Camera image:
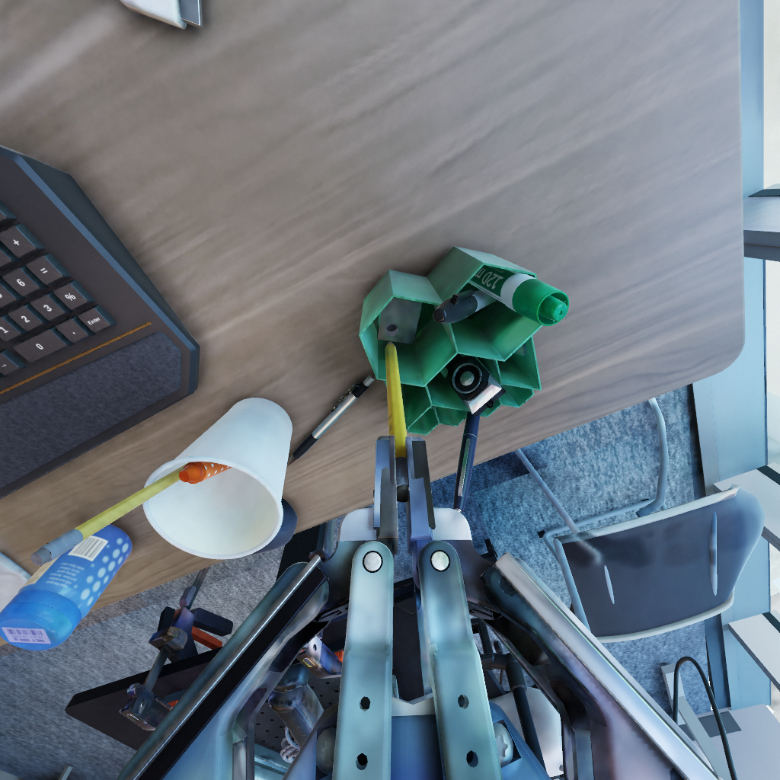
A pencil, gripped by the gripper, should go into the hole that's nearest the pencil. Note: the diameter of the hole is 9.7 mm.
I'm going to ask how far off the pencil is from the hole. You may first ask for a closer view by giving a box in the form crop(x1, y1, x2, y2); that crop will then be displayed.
crop(350, 290, 450, 390)
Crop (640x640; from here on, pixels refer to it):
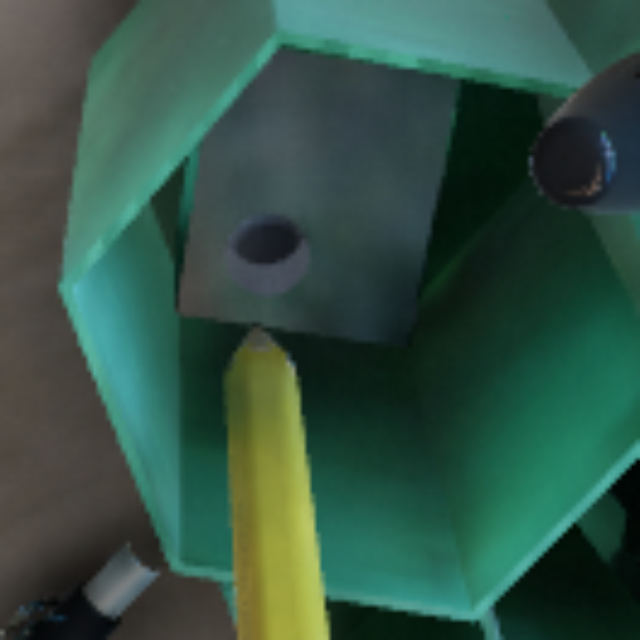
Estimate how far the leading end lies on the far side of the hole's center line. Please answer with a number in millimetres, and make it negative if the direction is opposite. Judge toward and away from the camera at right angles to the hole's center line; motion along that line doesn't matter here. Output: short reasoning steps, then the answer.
Leading end at [256, 323], hole at [267, 255]
Gap along the axis ≈ 12.9 mm
Pushed straight in, it lands at [253, 286]
Its miss has a component of 30.3 px away from the camera
Scale that way ≈ 8.44 px/mm
Offset = 30.3 / 8.44 = 3.6 mm
Answer: 3.6
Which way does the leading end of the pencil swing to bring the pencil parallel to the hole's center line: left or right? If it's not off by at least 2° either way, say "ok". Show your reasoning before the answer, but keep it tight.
Leading end at [256, 323]
50 mm back along its center line: [272, 513]
If it were straight, that would be at [270, 505]
The difference has a component of 1.2 px right
At about 10.96 px/mm, that's 1.2 / 10.96 = 0.1 mm
Its back end leans asin(0.1 / 50) = 0° that way
Answer: ok
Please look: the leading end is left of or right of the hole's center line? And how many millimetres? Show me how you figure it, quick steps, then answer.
Leading end at [256, 323], hole at [267, 255]
Gap along the axis ≈ 12.9 mm
Pushed straight in, it lands at [253, 286]
Its miss has a component of 17.0 px left
Scale that way ≈ 8.69 px/mm
Offset = 17.0 / 8.69 = 2.0 mm
Answer: left, 2.0 mm
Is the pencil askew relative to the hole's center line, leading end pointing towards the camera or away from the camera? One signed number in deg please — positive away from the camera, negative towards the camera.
-1
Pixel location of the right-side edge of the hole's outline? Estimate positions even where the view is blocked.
[309, 251]
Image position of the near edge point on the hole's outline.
[263, 213]
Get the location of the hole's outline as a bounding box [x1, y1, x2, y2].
[225, 213, 309, 295]
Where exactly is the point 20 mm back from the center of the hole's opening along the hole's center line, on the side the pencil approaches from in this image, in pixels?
[273, 311]
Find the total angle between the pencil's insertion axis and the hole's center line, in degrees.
1°
